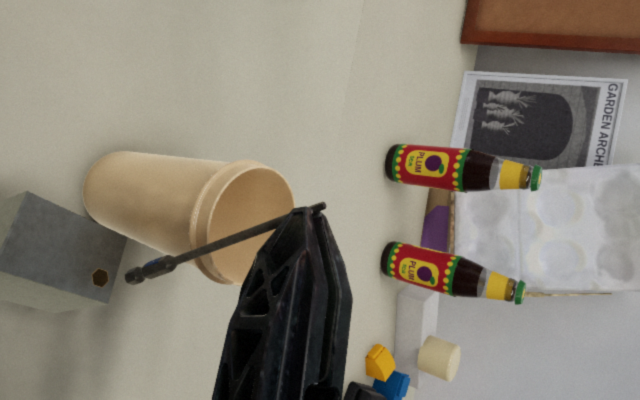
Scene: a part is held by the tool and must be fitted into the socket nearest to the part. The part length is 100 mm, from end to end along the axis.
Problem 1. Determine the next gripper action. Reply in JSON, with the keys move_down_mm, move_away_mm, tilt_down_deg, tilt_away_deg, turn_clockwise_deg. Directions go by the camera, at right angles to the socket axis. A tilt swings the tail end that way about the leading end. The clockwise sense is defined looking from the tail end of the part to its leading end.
{"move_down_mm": -2.6, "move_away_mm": -4.0, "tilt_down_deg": 6, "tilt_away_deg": 2, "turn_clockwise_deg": 0}
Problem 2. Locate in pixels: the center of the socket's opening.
(100, 277)
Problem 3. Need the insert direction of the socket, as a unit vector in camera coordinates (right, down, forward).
[-0.88, 0.22, 0.42]
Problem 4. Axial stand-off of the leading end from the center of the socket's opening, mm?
13.6 mm
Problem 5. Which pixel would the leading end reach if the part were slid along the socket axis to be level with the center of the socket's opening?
(109, 282)
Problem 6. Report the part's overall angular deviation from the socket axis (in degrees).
7
